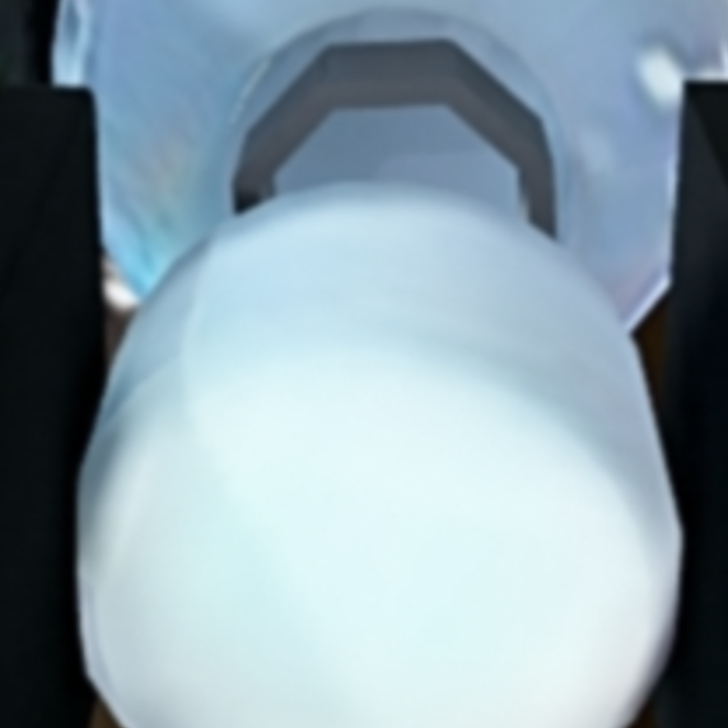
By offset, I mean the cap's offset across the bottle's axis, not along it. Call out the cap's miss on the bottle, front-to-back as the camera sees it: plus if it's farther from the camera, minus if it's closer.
+1.8 mm
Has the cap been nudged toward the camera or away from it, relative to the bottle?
Away from it
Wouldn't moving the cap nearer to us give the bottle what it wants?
Yes
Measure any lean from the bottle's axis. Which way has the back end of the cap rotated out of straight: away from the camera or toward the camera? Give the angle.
Away from the camera, 5°
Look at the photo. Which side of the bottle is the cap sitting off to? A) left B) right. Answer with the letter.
A
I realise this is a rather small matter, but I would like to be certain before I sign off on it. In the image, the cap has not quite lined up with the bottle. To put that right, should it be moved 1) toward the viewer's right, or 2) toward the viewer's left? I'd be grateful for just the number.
1
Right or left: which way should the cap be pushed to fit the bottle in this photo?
It should be pushed to the right.
